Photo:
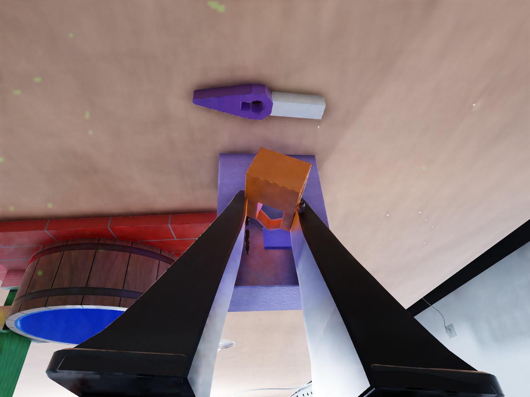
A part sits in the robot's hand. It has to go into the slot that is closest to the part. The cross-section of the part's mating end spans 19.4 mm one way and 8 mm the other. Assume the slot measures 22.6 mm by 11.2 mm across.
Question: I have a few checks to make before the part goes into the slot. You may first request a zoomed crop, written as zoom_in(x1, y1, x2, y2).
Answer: zoom_in(190, 130, 360, 300)
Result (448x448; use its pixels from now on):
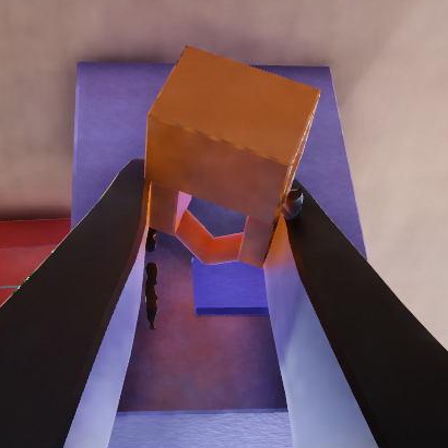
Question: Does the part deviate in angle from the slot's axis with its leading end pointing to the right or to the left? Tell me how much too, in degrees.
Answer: 0 degrees
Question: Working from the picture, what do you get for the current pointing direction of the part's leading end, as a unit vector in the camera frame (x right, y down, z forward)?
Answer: [-0.08, 0.58, 0.81]
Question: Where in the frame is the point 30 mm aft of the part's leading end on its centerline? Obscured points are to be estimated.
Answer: (227, 147)
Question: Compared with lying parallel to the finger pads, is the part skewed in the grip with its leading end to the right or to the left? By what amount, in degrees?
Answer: Left, 2 degrees
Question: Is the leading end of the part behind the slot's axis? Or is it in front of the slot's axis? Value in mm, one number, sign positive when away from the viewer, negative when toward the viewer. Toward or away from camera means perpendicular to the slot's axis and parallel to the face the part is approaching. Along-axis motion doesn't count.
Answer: 0
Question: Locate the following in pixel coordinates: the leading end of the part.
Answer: (208, 257)
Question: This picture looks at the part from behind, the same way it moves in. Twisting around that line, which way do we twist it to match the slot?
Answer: Counterclockwise.
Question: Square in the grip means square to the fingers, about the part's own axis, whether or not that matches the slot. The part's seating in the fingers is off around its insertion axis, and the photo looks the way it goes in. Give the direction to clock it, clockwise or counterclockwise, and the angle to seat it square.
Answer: counterclockwise, 19°
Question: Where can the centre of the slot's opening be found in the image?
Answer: (259, 285)
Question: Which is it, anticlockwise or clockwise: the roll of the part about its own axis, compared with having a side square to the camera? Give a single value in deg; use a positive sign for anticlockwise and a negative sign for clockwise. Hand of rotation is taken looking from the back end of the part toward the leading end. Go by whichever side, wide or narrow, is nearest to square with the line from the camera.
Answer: -12
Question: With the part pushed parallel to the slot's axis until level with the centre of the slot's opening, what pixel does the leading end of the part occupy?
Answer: (206, 270)
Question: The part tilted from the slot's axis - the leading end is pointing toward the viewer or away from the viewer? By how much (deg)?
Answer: 0 degrees
